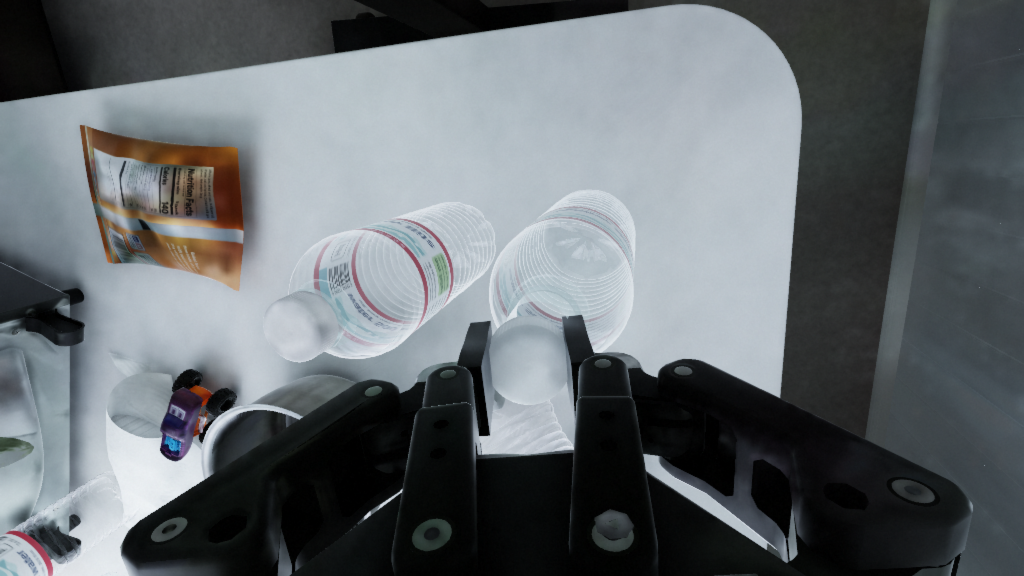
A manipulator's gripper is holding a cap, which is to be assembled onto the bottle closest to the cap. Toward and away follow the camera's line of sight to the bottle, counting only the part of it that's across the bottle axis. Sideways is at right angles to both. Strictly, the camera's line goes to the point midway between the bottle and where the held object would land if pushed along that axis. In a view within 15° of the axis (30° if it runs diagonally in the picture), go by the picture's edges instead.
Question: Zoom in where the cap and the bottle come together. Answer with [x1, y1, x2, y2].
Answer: [450, 270, 620, 440]
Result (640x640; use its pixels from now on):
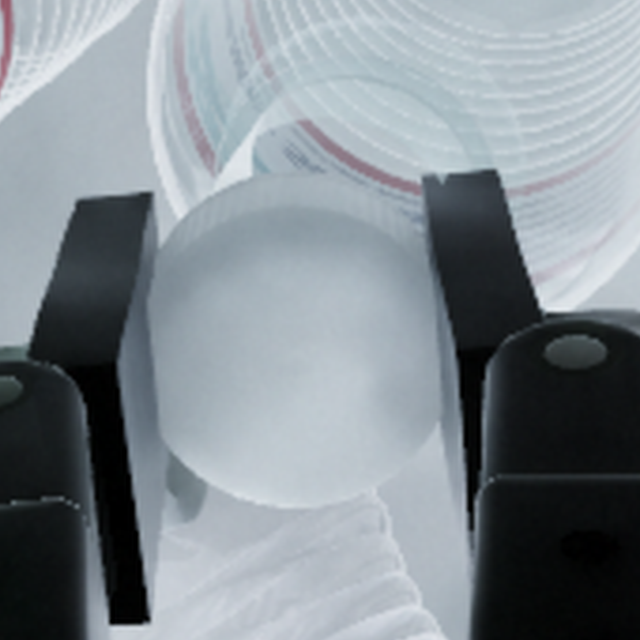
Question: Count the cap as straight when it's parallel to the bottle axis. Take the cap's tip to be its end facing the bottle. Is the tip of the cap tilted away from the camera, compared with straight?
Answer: Yes
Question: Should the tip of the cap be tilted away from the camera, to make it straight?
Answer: No
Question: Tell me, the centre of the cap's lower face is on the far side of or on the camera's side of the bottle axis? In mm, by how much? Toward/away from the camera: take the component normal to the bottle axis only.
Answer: far side, 6.3 mm
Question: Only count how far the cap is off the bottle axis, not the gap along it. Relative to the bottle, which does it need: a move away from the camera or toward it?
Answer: toward
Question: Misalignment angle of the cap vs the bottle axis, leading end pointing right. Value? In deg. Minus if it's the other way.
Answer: -8.5
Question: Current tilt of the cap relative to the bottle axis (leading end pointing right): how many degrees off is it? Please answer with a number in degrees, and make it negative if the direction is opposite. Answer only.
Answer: -8.5
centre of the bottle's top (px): (354, 197)
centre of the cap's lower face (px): (295, 318)
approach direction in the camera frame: [0.24, -0.28, 0.93]
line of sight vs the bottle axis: 23.2°
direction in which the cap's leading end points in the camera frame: [0.03, -0.19, 0.98]
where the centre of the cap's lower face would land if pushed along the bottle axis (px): (329, 251)
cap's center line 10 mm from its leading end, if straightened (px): (271, 367)
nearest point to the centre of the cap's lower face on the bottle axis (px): (321, 261)
